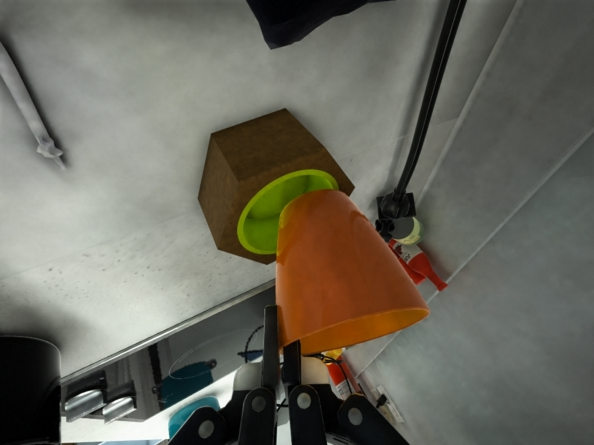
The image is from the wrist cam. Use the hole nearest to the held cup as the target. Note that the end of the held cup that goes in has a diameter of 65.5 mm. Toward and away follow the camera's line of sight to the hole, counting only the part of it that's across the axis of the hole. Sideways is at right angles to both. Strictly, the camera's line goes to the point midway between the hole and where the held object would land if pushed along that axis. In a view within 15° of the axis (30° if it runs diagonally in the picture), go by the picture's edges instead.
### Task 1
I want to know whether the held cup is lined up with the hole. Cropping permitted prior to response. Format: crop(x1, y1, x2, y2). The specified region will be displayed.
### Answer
crop(160, 60, 490, 390)
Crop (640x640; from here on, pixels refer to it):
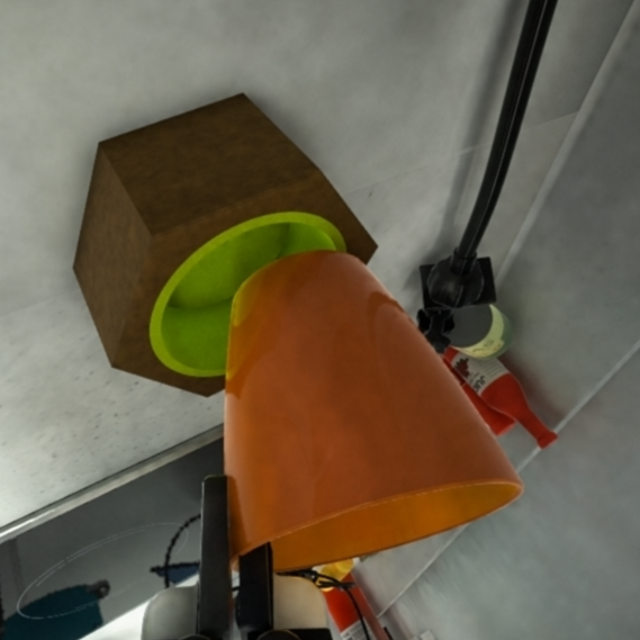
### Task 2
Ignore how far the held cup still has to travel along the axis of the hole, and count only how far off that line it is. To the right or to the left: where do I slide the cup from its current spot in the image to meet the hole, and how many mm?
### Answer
To the left, 14.8 mm
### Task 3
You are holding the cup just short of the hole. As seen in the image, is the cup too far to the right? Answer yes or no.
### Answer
Yes
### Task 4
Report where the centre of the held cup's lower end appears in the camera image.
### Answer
(300,295)
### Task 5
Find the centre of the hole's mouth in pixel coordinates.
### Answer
(254,303)
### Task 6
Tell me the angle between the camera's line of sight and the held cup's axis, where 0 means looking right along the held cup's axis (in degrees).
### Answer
56 deg
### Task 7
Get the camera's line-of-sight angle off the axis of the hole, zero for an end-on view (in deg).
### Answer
54 deg
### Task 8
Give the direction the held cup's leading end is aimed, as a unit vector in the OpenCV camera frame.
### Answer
[-0.21, -0.81, 0.55]
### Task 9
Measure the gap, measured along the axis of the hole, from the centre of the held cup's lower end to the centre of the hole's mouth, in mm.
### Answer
7.3 mm
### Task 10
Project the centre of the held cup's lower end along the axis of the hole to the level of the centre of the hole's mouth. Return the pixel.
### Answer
(290,282)
